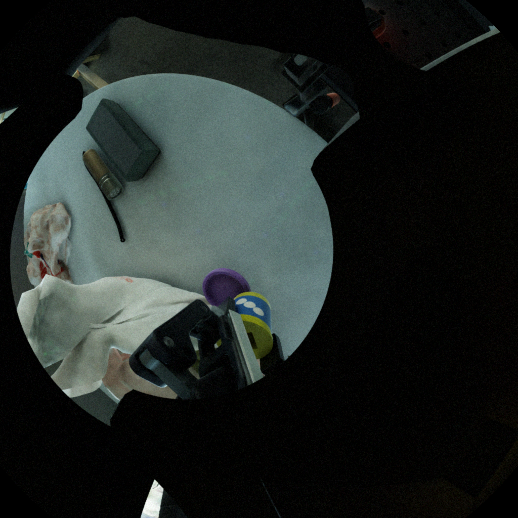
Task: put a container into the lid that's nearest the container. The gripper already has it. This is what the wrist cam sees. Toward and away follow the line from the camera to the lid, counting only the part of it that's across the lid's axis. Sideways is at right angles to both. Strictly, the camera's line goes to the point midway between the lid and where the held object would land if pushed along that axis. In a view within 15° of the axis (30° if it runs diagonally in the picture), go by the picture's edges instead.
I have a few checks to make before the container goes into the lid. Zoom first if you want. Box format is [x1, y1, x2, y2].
[160, 210, 340, 390]
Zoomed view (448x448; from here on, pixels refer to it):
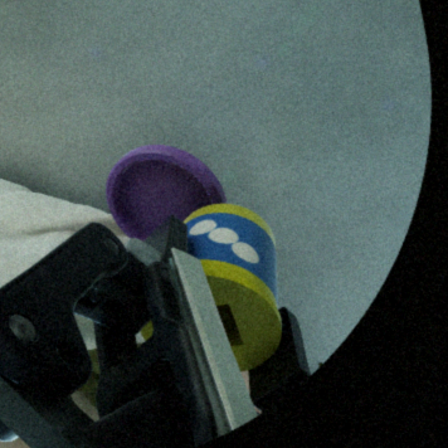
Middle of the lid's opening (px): [162, 207]
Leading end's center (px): [227, 241]
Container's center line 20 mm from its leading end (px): [220, 274]
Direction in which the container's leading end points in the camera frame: [0.09, -0.41, 0.91]
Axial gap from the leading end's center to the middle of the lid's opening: 4.9 mm
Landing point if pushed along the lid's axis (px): [230, 235]
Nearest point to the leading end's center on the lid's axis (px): [157, 213]
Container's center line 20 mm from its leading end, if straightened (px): [212, 272]
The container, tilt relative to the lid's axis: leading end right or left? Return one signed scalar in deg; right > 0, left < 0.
-8
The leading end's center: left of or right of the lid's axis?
Right
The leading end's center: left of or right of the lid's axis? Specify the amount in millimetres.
29.2 mm right
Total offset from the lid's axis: 29.7 mm
